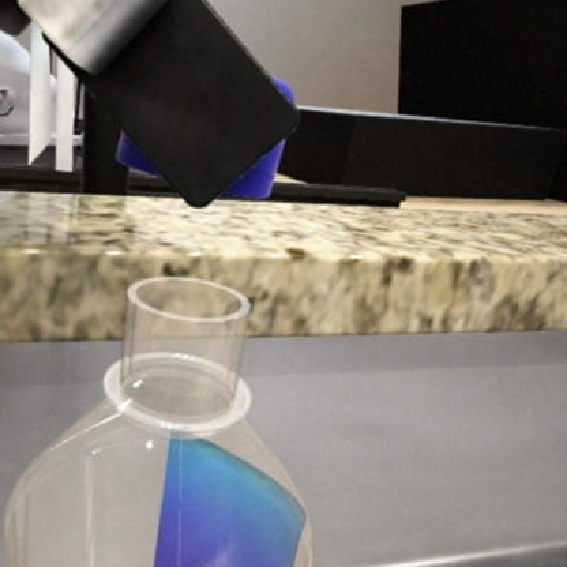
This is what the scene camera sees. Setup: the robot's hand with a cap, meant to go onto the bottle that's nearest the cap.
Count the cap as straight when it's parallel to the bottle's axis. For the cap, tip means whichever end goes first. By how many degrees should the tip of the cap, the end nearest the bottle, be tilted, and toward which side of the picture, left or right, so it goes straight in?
8° to the right
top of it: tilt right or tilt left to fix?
left
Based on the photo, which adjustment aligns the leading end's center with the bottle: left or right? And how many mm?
Right, 2.3 mm
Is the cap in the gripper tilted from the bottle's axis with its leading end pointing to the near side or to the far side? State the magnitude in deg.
Near side, 2 deg
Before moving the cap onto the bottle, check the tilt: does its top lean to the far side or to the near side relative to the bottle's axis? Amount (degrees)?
Far side, 2 deg
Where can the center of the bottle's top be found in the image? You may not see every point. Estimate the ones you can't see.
[188, 297]
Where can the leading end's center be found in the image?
[191, 177]
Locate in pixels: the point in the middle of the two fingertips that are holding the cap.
[245, 163]
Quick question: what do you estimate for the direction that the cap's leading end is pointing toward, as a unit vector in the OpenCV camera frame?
[-0.23, 0.92, 0.31]
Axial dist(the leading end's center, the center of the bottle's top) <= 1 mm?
No
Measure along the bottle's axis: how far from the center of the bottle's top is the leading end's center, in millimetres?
24.3 mm
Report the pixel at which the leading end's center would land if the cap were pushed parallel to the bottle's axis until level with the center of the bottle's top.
[177, 295]
